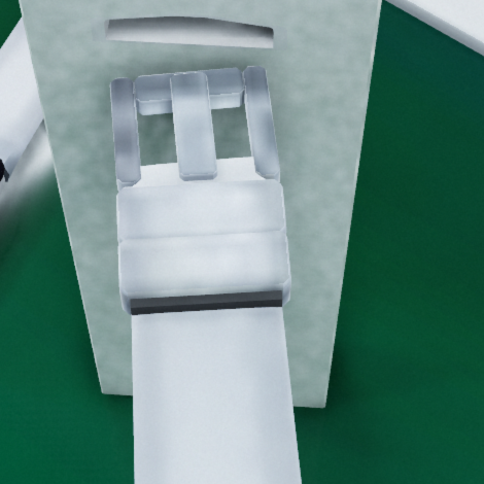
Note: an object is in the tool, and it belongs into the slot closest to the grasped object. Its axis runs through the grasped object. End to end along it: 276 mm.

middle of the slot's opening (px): [188, 30]
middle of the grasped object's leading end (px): [189, 72]
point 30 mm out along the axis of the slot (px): [165, 217]
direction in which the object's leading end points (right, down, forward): [-0.05, -0.91, 0.40]
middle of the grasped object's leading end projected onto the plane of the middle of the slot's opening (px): [192, 50]
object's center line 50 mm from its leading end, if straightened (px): [148, 407]

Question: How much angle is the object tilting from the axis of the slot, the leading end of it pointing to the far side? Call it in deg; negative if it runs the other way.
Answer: 0

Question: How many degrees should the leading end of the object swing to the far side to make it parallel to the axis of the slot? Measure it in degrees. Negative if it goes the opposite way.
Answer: 0

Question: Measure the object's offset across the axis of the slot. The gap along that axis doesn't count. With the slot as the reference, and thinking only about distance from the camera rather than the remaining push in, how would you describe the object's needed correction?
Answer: Closer to the camera

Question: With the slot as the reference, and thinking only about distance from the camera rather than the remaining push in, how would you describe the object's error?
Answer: Further from the camera than the target
